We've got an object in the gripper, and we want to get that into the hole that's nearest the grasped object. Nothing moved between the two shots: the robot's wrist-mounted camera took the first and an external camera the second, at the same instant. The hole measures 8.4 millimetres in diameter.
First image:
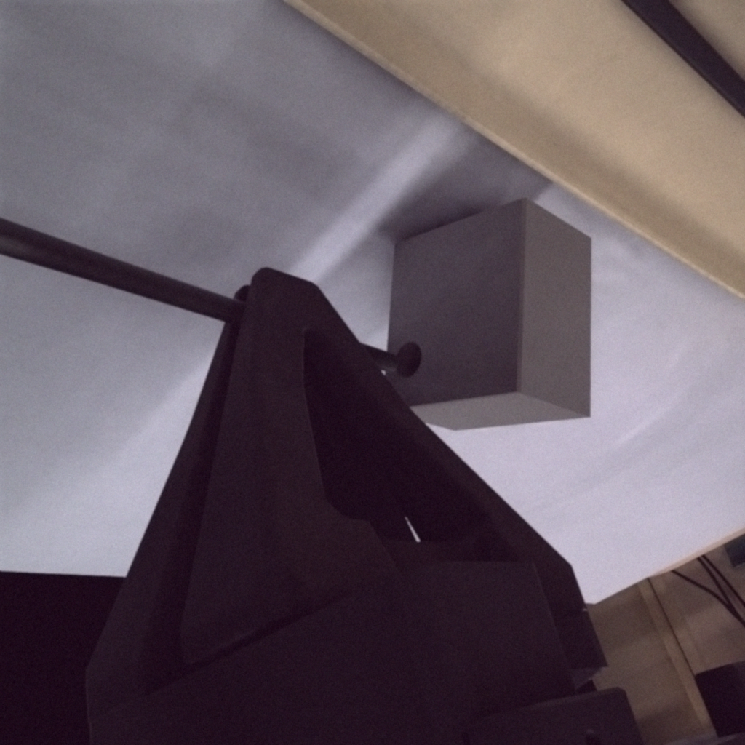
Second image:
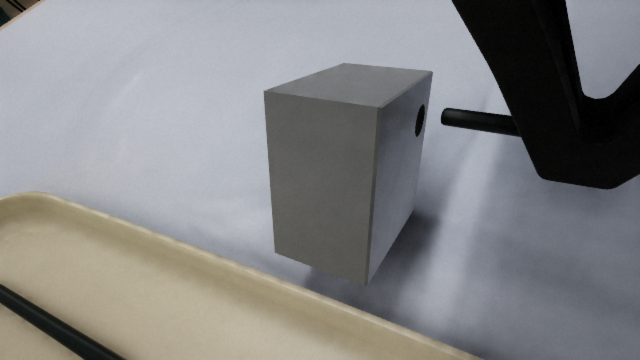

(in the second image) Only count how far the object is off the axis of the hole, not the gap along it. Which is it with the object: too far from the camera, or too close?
Too close to the camera, 1.5 mm.
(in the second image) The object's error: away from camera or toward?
Toward the camera.
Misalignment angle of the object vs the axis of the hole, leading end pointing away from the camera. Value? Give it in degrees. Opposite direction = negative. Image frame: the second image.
1
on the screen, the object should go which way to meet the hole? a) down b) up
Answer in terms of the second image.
a
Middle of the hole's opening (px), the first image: [408, 359]
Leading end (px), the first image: [393, 363]
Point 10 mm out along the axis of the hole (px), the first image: [376, 349]
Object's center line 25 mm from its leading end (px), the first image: [305, 335]
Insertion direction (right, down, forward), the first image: [0.73, 0.22, 0.65]
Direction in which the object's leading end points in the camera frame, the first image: [0.72, 0.22, 0.66]
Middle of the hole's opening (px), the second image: [420, 120]
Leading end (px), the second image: [441, 115]
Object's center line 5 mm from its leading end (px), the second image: [463, 118]
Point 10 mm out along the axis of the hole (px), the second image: [460, 126]
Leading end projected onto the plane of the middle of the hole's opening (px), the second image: [420, 112]
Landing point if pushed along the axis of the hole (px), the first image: [410, 369]
